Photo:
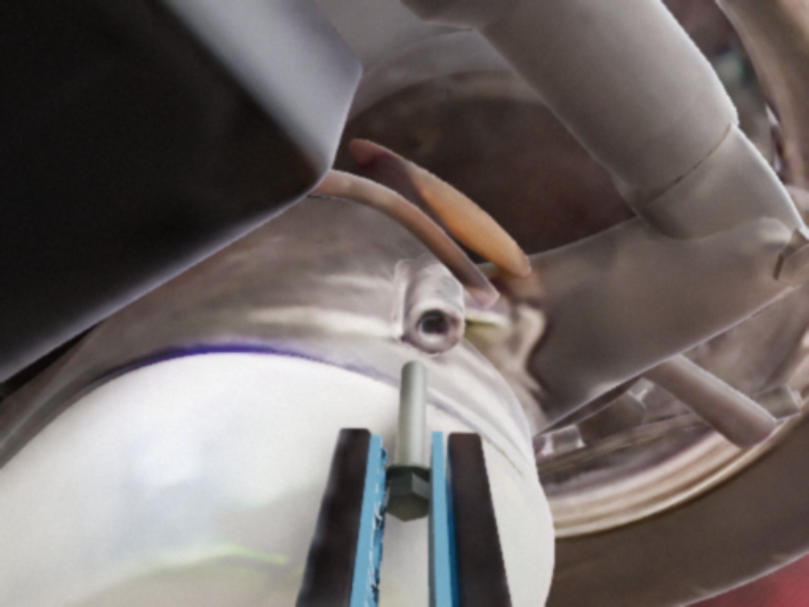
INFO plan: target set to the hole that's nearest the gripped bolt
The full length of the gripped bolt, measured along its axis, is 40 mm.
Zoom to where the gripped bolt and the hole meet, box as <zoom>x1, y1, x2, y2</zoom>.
<zoom>300, 240, 520, 460</zoom>
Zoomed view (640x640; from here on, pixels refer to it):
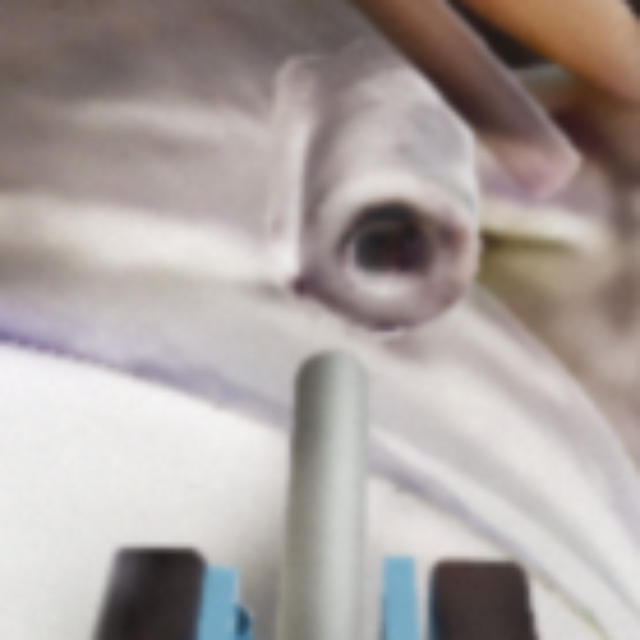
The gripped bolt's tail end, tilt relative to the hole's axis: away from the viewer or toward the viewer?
Away
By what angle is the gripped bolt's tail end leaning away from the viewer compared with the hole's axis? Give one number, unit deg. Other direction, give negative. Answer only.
6
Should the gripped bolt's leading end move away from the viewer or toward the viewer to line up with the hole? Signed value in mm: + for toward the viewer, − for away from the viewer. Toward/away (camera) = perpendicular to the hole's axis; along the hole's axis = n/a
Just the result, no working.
6.9
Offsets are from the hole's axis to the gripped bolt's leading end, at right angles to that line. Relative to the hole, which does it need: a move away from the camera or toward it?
toward
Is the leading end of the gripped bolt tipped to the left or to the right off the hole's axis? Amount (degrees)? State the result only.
Left, 1°
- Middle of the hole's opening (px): [387, 257]
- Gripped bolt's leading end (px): [333, 375]
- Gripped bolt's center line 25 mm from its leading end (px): [321, 608]
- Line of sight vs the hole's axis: 31°
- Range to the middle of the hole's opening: 17.4 cm
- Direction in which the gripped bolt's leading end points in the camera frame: [0.04, -0.58, 0.81]
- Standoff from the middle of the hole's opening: 7.1 mm
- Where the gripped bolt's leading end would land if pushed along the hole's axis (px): [336, 326]
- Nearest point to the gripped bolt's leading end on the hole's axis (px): [386, 304]
